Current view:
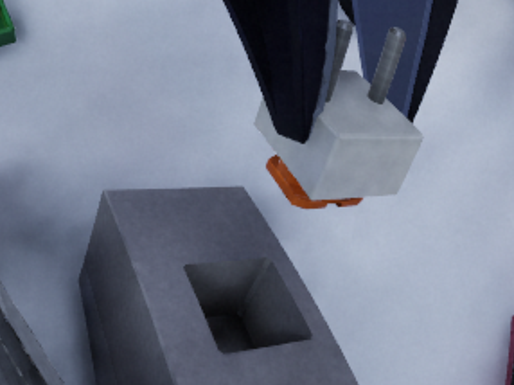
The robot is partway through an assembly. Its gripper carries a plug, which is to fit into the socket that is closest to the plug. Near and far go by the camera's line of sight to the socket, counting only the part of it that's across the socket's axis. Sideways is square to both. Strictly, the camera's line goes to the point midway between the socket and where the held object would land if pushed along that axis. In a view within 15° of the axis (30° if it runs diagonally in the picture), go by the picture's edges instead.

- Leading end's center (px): [314, 185]
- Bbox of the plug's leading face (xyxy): [259, 161, 366, 212]
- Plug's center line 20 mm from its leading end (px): [348, 101]
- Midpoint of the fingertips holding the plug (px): [338, 134]
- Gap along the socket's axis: 30.2 mm
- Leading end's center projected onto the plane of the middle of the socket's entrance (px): [264, 287]
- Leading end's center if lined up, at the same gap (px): [300, 197]
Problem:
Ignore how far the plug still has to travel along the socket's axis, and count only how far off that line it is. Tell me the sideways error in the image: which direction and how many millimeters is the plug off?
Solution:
Right, 1.8 mm
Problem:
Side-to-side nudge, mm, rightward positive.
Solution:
-1.8 mm
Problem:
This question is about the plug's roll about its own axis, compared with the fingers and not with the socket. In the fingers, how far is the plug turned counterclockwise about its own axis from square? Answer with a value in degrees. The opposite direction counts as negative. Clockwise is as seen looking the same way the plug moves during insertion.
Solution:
-2
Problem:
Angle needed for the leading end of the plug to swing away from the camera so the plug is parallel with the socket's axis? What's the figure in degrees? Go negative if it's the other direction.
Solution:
-1
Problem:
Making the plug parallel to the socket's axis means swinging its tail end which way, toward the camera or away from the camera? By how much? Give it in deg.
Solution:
1° away
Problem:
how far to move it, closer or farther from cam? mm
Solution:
closer, 7.3 mm
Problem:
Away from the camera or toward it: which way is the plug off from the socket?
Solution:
away
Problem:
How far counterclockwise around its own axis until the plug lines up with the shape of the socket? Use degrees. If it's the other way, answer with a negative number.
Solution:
+1
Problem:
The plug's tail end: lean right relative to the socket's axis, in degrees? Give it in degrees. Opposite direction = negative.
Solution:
+1
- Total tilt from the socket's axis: 1°
